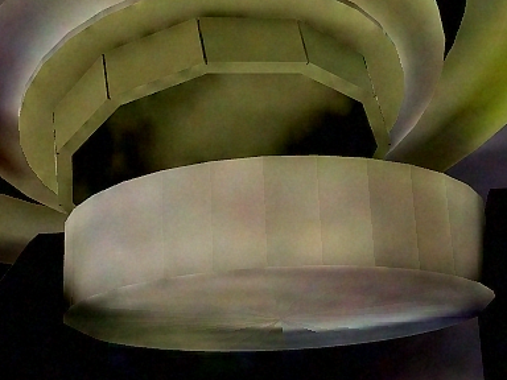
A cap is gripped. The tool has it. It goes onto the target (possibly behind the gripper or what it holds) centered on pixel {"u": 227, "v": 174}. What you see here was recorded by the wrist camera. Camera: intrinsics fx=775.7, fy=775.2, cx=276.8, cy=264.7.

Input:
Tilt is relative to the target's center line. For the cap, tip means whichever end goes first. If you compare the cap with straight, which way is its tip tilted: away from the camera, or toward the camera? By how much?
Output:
Toward the camera, 11 degrees
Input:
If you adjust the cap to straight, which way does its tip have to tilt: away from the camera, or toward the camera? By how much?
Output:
Away from the camera, 11 degrees
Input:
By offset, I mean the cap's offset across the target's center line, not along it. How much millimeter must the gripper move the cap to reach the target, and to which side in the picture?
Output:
3.5 mm to the left
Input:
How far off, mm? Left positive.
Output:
-3.5 mm
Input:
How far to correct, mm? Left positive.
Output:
3.5 mm
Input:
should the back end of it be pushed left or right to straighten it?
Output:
right
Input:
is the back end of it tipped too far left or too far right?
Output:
left
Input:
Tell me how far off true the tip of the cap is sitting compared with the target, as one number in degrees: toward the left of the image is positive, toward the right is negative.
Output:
-9°
